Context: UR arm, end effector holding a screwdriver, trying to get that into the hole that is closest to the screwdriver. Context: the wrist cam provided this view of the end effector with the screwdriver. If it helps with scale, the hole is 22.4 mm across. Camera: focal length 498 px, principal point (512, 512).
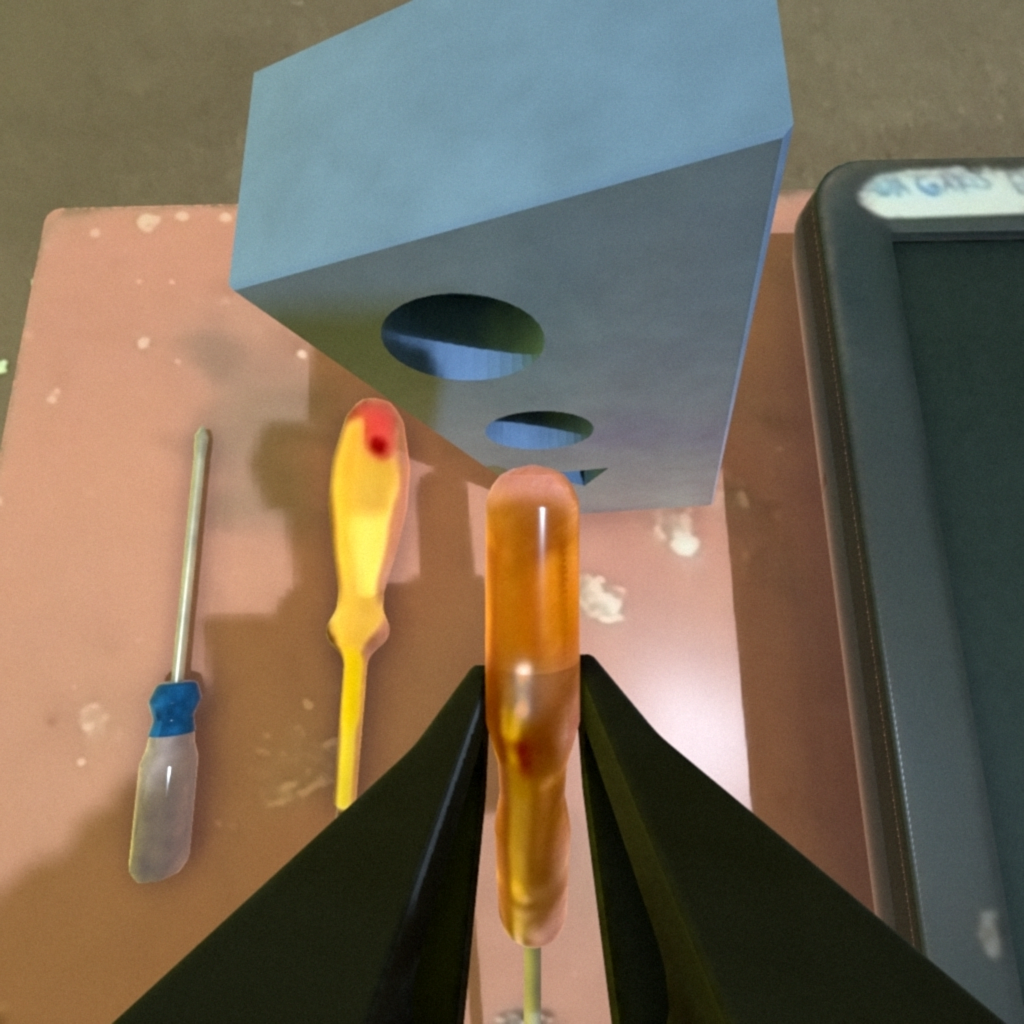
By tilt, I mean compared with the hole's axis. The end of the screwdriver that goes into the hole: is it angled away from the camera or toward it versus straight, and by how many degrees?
Toward the camera, 16°
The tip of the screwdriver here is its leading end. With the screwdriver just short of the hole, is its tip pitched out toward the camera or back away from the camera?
Out toward the camera
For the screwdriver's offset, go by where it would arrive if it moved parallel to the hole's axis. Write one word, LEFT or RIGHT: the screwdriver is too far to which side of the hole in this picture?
LEFT
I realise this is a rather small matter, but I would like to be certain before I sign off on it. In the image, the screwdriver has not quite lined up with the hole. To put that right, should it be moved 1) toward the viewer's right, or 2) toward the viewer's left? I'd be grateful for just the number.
1
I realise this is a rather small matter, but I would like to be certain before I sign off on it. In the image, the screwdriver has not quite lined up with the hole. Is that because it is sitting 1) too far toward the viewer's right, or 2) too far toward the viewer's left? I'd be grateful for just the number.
2
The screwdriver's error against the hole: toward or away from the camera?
Toward
